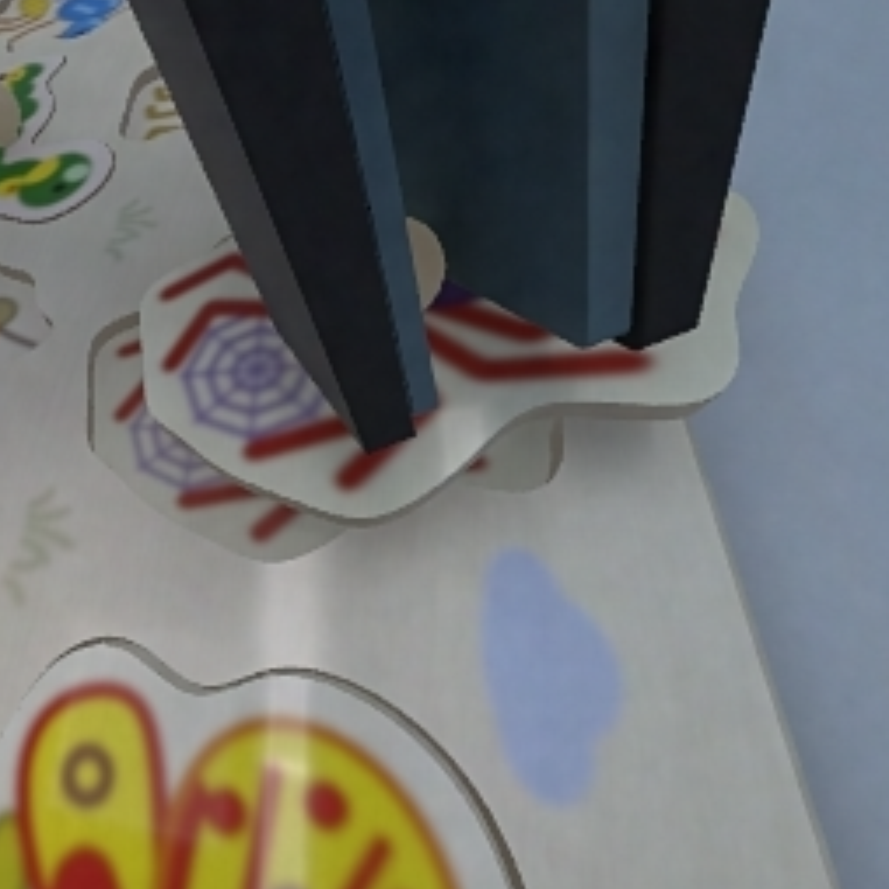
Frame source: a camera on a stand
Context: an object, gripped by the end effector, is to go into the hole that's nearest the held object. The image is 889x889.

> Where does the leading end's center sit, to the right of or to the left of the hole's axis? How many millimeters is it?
9.0 mm right
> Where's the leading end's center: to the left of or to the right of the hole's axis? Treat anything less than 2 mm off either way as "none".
right
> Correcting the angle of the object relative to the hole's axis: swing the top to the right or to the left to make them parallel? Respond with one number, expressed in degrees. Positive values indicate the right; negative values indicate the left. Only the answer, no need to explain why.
8
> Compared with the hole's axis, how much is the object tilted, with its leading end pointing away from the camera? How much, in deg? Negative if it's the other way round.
5
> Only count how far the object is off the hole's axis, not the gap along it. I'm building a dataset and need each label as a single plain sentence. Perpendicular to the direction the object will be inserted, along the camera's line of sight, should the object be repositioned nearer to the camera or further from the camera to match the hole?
It should be repositioned nearer to the camera.
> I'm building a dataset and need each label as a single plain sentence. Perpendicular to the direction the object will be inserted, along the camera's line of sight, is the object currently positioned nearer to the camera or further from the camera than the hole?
It is positioned further from the camera.
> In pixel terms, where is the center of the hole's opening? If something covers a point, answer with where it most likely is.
[305, 359]
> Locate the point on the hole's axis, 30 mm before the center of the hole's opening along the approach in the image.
[321, 169]
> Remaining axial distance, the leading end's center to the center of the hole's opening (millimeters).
8.4 mm
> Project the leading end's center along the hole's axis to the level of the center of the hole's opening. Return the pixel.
[373, 341]
